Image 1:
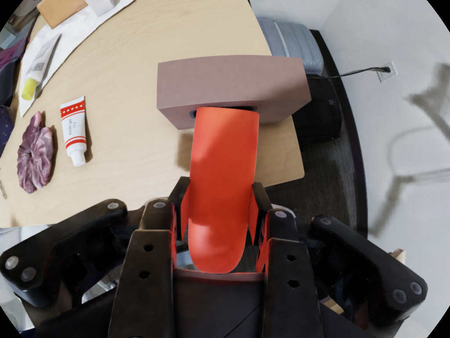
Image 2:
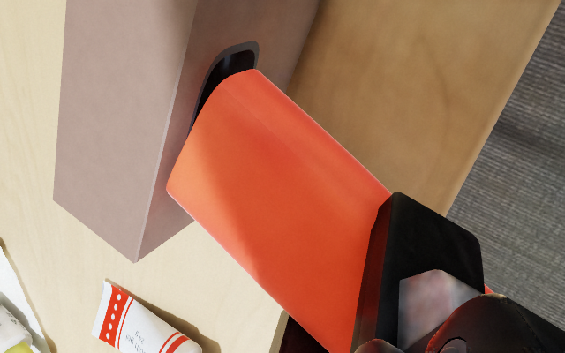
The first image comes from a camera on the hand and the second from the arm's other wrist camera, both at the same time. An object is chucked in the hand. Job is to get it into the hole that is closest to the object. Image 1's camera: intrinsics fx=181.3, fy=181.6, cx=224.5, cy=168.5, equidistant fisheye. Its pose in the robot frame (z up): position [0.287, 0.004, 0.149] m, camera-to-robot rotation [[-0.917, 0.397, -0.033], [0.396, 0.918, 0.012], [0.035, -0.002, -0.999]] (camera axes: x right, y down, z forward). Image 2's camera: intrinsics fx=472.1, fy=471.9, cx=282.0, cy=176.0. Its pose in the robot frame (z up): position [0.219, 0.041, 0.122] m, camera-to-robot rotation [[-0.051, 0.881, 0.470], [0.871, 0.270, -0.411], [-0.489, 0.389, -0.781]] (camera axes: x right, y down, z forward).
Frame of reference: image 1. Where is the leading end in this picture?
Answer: [227, 113]

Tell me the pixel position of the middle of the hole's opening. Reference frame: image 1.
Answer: [223, 112]

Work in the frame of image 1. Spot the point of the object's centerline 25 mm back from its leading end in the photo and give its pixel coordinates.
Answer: [224, 150]

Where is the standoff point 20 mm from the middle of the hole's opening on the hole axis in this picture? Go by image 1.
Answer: [225, 139]

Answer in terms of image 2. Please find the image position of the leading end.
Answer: [209, 133]

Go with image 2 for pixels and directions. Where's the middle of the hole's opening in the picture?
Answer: [216, 123]

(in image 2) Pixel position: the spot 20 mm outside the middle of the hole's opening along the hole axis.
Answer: [275, 161]

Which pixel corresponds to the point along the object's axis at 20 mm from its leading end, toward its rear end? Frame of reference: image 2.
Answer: [265, 186]

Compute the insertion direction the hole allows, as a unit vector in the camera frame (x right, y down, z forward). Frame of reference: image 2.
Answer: [-0.81, -0.53, 0.24]

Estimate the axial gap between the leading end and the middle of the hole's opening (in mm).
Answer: 3.5 mm

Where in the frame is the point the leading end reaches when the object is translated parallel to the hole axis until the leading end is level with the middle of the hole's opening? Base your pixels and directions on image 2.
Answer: [198, 126]

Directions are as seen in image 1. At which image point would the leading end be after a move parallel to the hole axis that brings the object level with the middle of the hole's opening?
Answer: [227, 108]

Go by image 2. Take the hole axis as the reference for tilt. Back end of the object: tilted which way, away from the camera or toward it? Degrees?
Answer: Away from the camera, 3.8°

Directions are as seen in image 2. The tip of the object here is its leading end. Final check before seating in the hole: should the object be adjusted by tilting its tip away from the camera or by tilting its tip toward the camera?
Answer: It should be adjusted by tilting its tip 3.8° away from the camera.

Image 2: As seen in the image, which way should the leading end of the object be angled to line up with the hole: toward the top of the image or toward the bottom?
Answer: bottom

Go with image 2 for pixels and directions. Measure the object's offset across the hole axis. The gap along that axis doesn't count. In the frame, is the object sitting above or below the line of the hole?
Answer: Below

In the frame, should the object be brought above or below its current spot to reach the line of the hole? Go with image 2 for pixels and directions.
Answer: Above

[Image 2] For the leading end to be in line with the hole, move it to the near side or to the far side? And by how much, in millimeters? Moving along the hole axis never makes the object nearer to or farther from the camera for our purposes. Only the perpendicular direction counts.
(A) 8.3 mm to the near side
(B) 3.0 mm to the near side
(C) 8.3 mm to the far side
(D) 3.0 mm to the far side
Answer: C

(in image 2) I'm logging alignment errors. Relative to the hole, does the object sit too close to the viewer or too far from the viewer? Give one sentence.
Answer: It sits too close to the viewer.

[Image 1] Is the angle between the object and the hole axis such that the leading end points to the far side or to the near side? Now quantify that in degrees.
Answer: far side, 3.3 degrees

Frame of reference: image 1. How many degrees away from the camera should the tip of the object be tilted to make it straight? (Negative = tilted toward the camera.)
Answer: -3.3°
